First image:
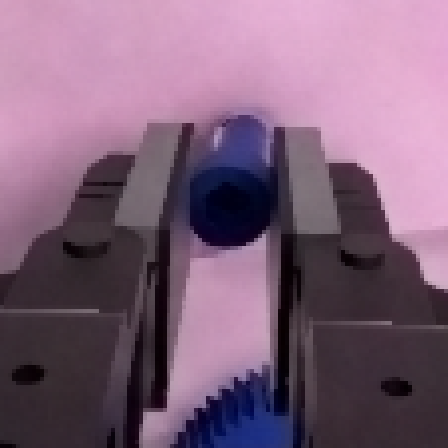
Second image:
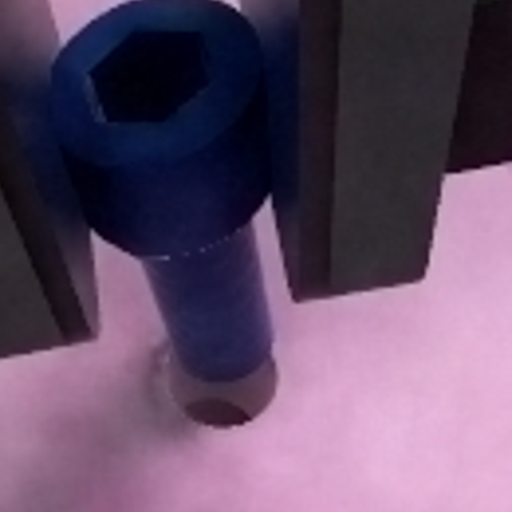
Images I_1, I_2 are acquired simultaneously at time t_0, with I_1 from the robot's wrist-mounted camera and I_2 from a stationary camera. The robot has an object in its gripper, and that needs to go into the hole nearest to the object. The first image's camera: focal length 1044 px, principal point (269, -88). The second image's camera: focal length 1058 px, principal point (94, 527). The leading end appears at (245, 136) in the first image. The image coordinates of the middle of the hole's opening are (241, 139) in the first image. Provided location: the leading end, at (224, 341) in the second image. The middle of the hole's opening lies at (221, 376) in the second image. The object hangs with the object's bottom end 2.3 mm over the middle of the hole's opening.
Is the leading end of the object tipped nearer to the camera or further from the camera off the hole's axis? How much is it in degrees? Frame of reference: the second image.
2° nearer
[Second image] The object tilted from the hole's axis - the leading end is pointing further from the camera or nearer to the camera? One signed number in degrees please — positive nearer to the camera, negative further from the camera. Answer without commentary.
2
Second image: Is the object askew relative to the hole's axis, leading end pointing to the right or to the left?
Right
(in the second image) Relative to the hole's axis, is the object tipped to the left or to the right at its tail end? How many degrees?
13° left
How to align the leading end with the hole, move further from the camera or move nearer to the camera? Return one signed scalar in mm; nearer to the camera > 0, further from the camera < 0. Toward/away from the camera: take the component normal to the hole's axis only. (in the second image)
2
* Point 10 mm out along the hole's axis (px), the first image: (248, 169)
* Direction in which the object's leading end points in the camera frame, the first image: [0.07, -0.16, 0.98]
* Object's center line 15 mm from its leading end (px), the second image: (188, 215)
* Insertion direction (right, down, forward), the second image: [0.04, 0.32, 0.94]
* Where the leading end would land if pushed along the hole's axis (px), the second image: (222, 356)
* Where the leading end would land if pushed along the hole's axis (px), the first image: (243, 130)
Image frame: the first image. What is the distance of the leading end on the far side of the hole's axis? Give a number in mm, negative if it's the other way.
-2
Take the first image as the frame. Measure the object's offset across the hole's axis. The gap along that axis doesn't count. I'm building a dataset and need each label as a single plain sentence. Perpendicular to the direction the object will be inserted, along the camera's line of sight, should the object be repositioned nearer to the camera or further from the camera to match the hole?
It should be repositioned further from the camera.
